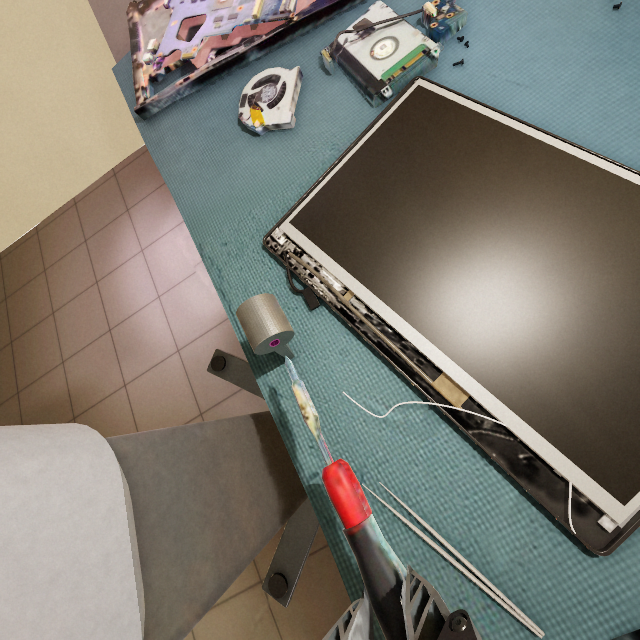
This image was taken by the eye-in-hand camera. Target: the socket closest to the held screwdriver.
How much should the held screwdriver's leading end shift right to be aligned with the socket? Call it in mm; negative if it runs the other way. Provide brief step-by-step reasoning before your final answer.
Leading end at (285, 356), socket at (274, 343)
Gap along the axis ≈ 10.7 mm
Pushed straight in, it lands at (278, 343)
Its miss has a component of 3.2 px right
Scale that way ≈ 1.46 px/mm
Offset = 3.2 / 1.46 = 2.2 mm
Final answer: -2.2
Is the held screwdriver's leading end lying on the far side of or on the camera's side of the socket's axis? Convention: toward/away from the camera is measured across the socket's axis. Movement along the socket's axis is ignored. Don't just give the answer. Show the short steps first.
Leading end at (285, 356), socket at (274, 343)
Gap along the axis ≈ 10.7 mm
Pushed straight in, it lands at (278, 343)
Its miss has a component of 1.9 px away from the camera
Scale that way ≈ 0.49 px/mm
Offset = 1.9 / 0.49 = 3.9 mm
Final answer: Far side
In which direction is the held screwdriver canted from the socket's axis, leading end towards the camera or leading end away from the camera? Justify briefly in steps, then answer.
If it were straight, the held screwdriver would be seen about 73° from end-on
It's seen about 68° from end-on
Its tail end leans 73 - 68 = 5° towards the camera, so its leading end points away from the camera
Final answer: Away
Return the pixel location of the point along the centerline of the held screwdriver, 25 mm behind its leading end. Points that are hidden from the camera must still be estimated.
(301, 388)
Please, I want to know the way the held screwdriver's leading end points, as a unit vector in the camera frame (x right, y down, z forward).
[-0.47, -0.78, 0.42]
